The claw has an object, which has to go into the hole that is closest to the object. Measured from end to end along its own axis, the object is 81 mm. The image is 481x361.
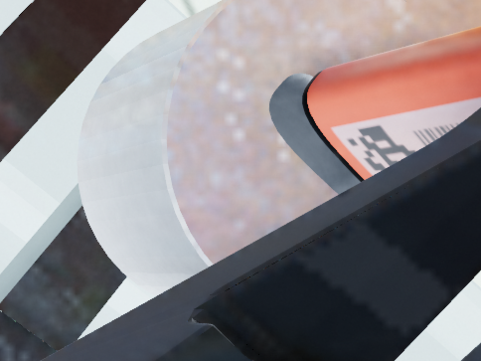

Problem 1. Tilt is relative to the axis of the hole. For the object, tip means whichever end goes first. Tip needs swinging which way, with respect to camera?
Away from the camera.

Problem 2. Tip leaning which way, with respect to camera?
Toward the camera.

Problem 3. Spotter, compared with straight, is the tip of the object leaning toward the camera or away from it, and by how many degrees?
Toward the camera, 8°
